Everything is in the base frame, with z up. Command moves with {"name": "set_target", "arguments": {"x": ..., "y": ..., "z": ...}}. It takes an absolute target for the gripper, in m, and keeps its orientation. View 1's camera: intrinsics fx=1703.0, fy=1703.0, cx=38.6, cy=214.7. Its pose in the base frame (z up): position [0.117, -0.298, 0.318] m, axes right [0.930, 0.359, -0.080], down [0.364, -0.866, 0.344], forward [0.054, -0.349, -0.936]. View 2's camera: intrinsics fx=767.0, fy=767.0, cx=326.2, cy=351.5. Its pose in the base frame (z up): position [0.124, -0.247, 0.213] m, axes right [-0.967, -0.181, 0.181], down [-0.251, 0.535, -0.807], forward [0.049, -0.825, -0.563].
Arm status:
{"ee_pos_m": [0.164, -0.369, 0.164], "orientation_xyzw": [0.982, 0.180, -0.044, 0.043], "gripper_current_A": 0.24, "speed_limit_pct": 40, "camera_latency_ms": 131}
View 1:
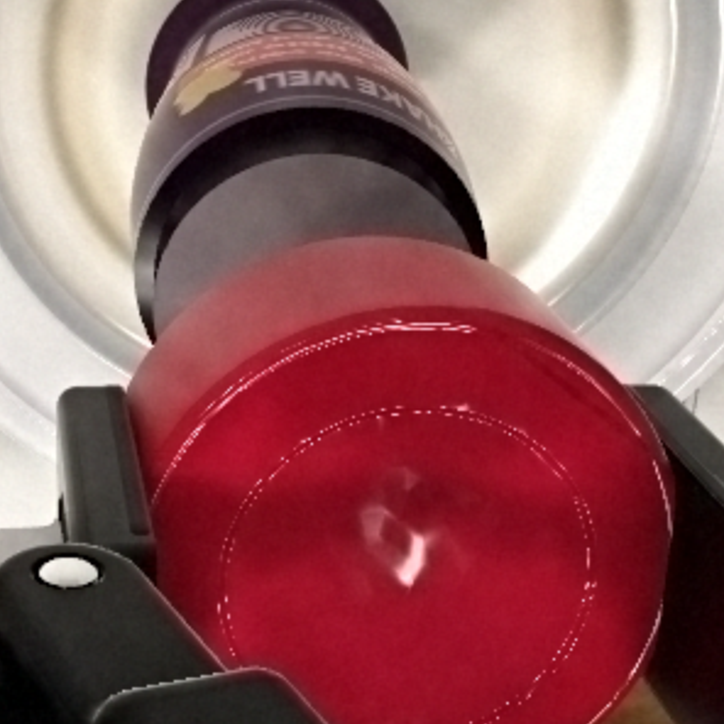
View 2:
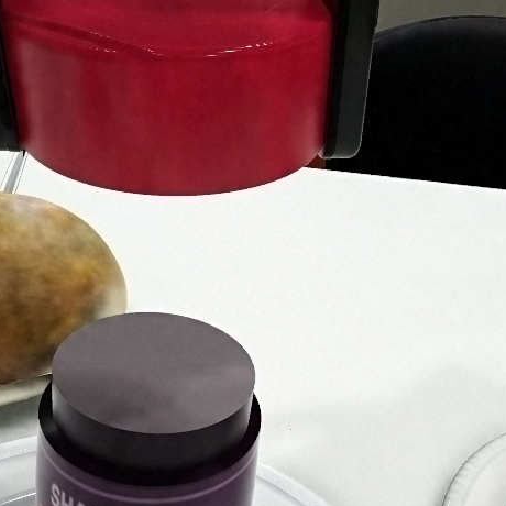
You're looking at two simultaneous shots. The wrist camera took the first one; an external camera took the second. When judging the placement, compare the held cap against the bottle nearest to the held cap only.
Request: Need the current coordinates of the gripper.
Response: [0.164, -0.369, 0.164]
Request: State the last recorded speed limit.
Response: 40%
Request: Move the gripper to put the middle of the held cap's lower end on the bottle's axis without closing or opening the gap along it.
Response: {"name": "set_target", "arguments": {"x": 0.166, "y": -0.374, "z": 0.164}}
